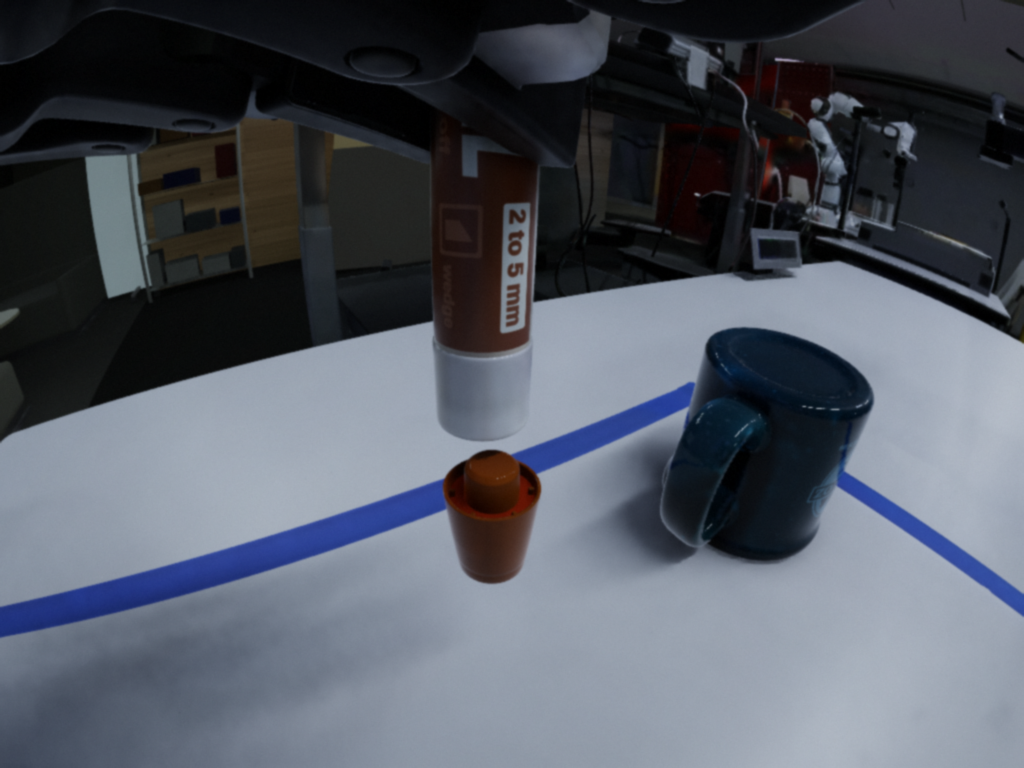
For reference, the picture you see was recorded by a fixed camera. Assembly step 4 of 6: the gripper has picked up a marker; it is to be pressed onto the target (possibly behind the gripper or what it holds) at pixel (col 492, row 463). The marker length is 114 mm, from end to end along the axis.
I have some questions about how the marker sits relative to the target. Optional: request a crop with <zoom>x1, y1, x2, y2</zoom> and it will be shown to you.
<zoom>350, 210, 670, 530</zoom>
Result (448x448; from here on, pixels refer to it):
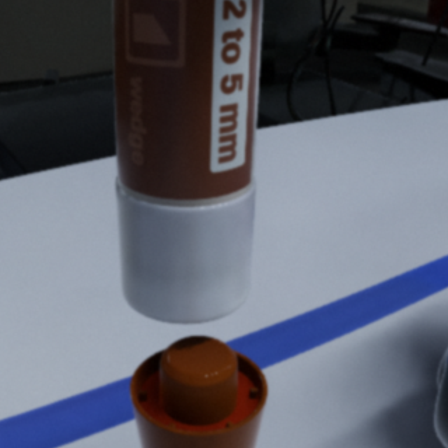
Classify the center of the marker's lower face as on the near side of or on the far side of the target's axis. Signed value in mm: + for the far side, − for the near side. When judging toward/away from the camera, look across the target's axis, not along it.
9.4
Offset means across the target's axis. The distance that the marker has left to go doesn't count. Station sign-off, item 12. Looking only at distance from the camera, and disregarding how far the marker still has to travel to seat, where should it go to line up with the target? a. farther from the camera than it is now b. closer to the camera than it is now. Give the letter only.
b
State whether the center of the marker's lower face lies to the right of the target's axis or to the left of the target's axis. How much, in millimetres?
1.8 mm left
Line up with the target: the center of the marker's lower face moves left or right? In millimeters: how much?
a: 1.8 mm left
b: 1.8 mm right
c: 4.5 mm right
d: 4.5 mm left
b
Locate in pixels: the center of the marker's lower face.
[185, 287]
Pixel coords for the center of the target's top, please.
[199, 354]
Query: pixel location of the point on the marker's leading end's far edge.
[186, 254]
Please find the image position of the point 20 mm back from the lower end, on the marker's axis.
[185, 152]
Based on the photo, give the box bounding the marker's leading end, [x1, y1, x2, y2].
[121, 255, 249, 325]
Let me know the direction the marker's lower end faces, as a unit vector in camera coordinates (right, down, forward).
[-0.03, 0.87, 0.49]
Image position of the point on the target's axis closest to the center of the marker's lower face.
[199, 327]
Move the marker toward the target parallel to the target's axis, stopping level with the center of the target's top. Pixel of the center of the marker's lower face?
[185, 313]
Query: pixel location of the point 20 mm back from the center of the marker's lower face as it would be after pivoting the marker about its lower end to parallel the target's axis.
[185, 152]
